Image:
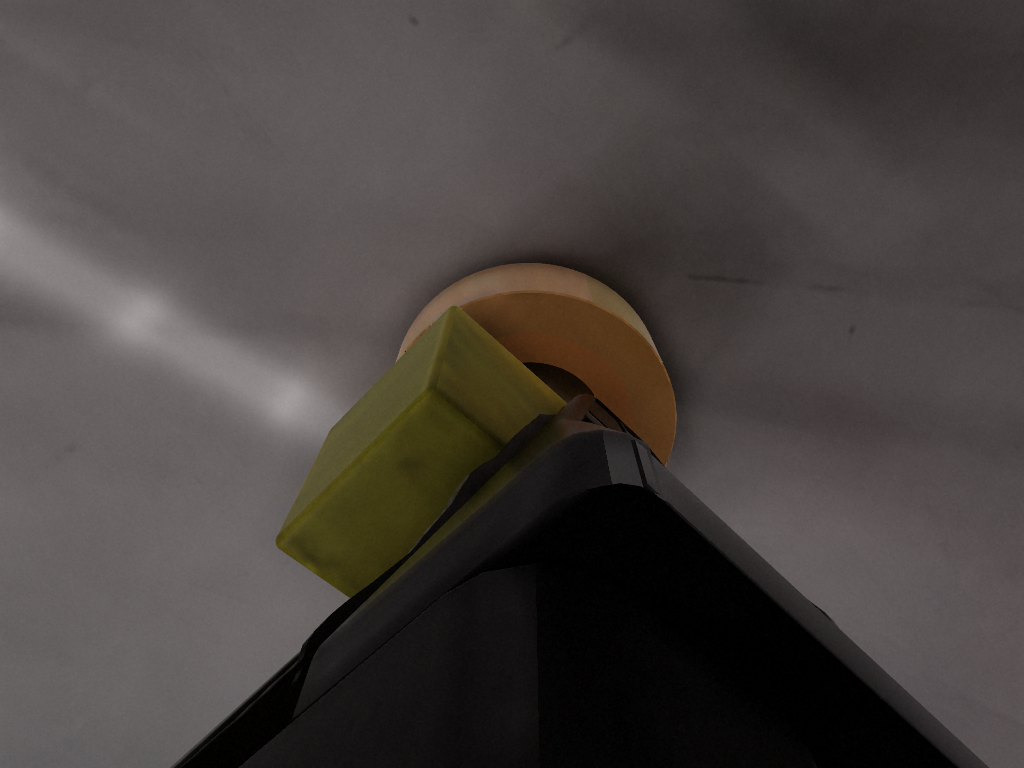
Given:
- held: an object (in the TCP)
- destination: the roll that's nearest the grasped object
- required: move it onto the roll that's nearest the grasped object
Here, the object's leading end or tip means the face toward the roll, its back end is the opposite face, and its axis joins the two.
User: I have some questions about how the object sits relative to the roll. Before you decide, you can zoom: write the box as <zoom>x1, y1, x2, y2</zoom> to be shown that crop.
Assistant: <zoom>290, 140, 790, 640</zoom>
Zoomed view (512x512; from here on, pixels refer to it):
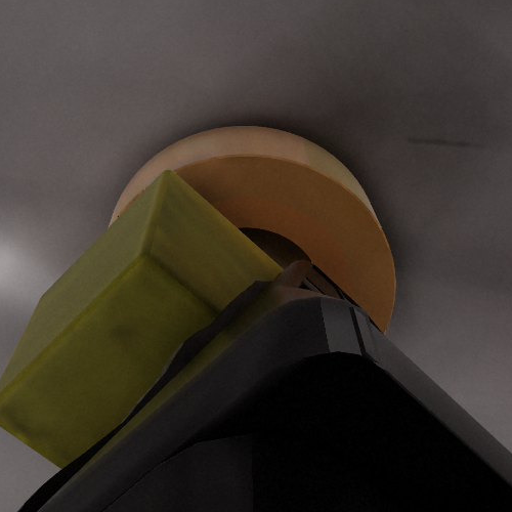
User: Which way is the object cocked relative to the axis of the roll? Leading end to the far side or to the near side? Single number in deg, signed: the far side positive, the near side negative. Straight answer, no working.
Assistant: +1
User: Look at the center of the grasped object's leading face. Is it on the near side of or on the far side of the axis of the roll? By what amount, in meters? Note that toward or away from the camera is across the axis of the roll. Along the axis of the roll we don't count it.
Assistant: 0.0028 m to the far side
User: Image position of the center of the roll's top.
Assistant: (245, 298)
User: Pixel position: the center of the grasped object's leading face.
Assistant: (241, 350)
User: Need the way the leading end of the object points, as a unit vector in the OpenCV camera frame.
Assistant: [0.01, -0.42, 0.91]
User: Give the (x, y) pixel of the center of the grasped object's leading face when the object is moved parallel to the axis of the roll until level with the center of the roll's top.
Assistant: (240, 312)
